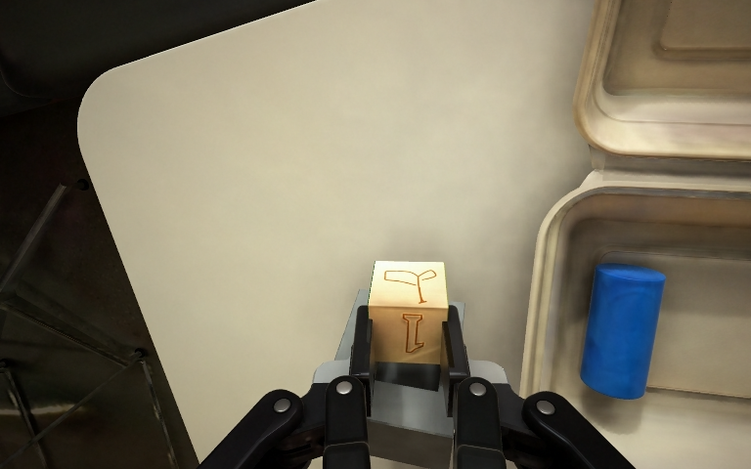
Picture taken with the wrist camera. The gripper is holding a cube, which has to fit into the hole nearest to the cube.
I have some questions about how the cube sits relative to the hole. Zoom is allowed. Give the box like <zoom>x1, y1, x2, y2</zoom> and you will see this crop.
<zoom>290, 230, 460, 400</zoom>
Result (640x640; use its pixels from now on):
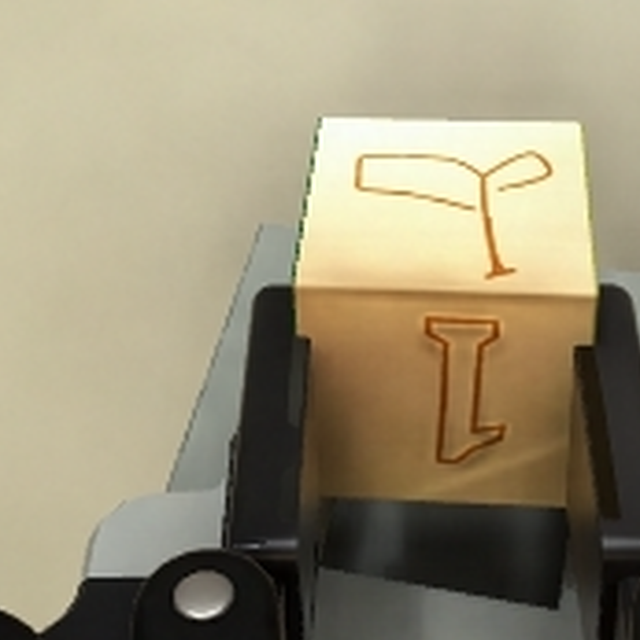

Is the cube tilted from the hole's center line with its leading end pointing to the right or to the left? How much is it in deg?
0 deg

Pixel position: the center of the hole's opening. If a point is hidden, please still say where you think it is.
(444, 471)

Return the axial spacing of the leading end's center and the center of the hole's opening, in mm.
12.9 mm

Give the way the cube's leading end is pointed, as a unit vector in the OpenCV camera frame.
[0.04, 0.87, 0.50]

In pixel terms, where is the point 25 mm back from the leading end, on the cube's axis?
(446, 232)

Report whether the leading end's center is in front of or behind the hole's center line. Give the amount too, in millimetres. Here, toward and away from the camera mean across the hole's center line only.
In front, 0.1 mm

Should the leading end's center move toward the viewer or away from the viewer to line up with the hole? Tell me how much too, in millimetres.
Away, 0.1 mm

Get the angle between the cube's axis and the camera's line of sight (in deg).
46 deg

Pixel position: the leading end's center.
(447, 406)

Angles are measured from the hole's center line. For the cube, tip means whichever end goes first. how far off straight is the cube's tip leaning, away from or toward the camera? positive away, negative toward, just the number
-9°

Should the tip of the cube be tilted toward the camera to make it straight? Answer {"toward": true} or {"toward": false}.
{"toward": false}

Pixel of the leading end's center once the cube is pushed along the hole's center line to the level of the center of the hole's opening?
(447, 472)

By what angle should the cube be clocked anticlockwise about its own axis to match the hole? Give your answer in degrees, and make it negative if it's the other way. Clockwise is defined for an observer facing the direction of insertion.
-8

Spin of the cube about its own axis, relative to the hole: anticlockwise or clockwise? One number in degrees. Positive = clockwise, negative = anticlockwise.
-8

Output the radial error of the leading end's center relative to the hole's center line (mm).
0.4 mm
